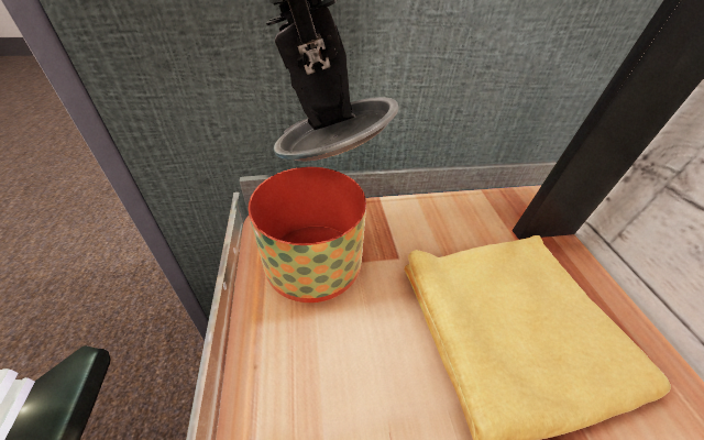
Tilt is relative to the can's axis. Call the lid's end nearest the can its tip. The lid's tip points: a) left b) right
b
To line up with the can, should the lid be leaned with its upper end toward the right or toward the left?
Its upper end should be leaned toward the right.
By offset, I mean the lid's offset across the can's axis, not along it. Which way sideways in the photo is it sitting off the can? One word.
right
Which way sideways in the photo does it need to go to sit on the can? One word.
left
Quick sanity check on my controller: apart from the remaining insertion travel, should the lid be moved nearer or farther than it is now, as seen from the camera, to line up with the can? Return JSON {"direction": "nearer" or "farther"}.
{"direction": "nearer"}
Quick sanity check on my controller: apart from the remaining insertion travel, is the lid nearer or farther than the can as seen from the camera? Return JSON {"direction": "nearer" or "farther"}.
{"direction": "farther"}
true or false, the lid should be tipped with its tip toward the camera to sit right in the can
false
